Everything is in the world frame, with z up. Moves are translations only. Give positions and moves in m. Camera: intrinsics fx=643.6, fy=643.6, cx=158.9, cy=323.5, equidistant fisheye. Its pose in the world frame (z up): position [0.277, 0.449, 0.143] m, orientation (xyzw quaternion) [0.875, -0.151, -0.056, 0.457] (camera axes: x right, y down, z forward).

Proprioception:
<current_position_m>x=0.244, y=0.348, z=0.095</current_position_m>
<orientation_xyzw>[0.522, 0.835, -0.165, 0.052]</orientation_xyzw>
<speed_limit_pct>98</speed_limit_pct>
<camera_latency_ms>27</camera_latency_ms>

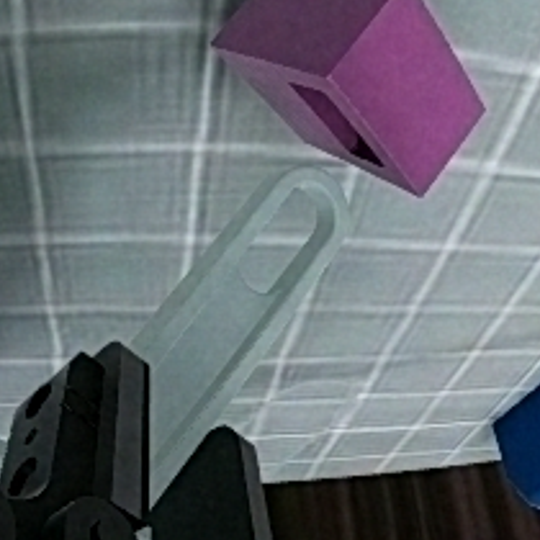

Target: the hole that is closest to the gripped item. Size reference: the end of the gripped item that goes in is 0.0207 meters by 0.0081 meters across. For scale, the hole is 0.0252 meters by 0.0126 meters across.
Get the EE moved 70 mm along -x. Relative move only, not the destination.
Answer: x=-0.070, y=0.000, z=0.000
